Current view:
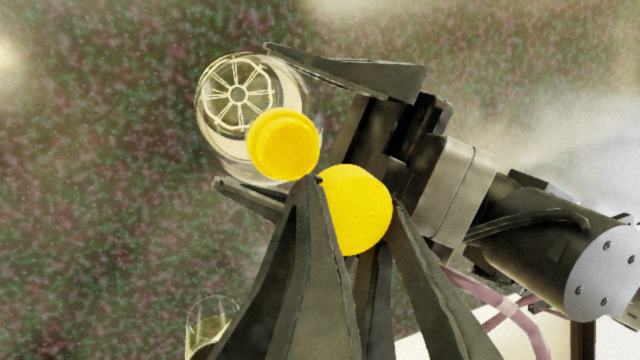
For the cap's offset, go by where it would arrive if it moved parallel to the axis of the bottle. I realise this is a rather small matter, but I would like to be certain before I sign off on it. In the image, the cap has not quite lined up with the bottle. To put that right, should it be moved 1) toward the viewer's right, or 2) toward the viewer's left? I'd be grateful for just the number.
2
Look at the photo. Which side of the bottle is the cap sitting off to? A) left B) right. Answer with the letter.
B
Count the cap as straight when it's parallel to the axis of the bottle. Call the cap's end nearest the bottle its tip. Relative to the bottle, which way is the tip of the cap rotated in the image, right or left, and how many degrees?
Left, 4.6 degrees
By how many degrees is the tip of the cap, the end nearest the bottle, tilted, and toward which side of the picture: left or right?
4.6° to the left
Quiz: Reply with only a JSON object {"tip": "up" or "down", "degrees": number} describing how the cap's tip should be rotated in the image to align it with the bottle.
{"tip": "down", "degrees": 4.0}
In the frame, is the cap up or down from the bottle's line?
It's down from the line in the frame.
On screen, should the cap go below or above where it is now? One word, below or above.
above
